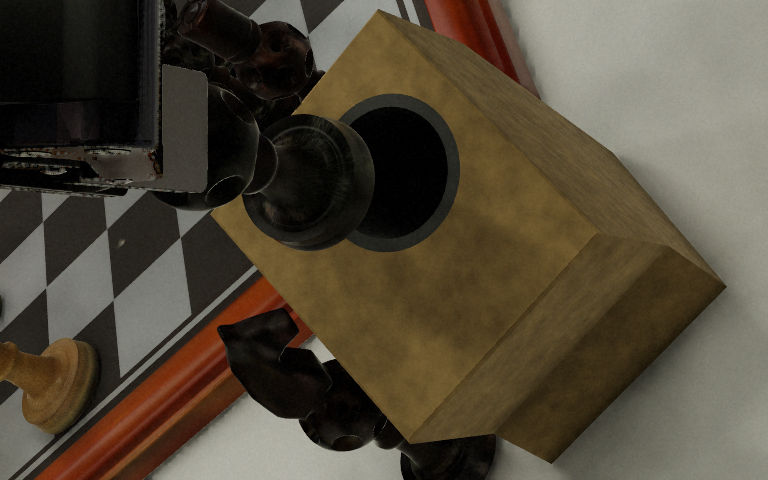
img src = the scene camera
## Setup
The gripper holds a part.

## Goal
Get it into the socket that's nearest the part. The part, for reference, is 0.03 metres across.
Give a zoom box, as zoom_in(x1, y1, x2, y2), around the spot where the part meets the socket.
zoom_in(120, 40, 530, 450)
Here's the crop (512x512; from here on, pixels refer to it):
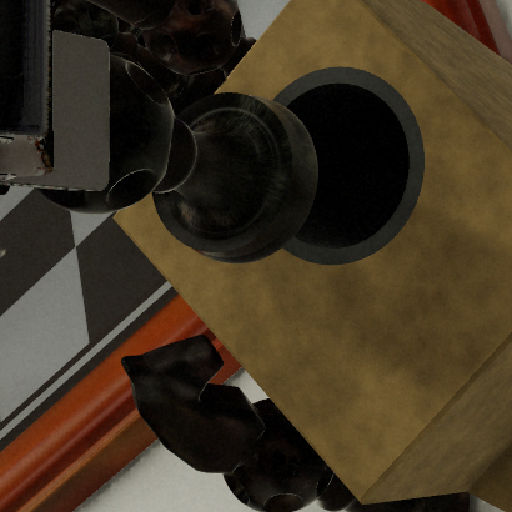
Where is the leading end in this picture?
(245, 181)
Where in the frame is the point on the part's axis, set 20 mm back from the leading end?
(188, 159)
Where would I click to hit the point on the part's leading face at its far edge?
(175, 167)
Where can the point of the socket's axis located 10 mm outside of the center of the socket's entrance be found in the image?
(309, 160)
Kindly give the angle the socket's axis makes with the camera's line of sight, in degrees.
27.7
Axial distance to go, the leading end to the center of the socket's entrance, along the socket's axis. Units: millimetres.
28.2 mm
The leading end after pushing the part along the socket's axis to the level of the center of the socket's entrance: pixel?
(318, 194)
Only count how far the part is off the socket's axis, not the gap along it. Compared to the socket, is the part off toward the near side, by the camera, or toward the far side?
Toward the far side, 2.0 mm.
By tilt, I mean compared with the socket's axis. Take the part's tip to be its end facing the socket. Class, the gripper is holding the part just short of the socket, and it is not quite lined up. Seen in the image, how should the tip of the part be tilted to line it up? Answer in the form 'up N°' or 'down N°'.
up 5.3°
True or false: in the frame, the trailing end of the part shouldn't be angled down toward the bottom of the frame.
False
